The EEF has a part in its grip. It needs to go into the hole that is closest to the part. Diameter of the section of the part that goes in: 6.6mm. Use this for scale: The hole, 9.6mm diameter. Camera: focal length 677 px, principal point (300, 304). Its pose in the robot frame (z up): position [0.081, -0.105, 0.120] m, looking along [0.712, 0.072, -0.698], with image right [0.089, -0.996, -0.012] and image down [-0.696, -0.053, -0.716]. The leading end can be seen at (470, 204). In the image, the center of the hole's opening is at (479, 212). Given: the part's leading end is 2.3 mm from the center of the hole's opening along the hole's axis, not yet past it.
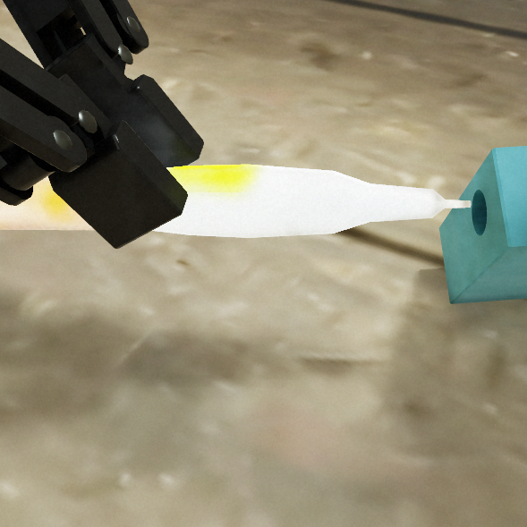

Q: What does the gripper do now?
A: Tilt the part's rear end 5° down in the image and 8° closer to the camera, pivoting on its leading end. Move the part 1.9 mm down in the image and 1.4 mm farther from the camera. Then push it straight in.

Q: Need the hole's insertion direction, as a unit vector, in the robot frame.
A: [0.18, -0.98, 0.00]

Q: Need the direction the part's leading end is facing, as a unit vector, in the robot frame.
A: [0.02, -1.00, 0.02]

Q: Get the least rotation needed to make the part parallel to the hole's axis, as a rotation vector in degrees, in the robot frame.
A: [1, 0, 9]

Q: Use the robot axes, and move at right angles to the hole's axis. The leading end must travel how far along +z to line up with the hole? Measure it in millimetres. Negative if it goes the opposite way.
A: -2.4

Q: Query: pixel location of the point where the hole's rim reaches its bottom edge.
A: (479, 235)

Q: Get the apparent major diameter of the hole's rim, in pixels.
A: 46

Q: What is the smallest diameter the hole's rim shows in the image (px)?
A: 15

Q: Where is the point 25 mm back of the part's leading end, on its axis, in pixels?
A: (350, 202)

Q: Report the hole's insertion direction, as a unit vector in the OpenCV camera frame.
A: [1.00, -0.07, 0.06]

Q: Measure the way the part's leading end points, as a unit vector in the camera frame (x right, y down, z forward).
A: [1.00, 0.02, -0.07]

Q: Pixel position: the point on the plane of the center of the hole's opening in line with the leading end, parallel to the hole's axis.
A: (480, 203)
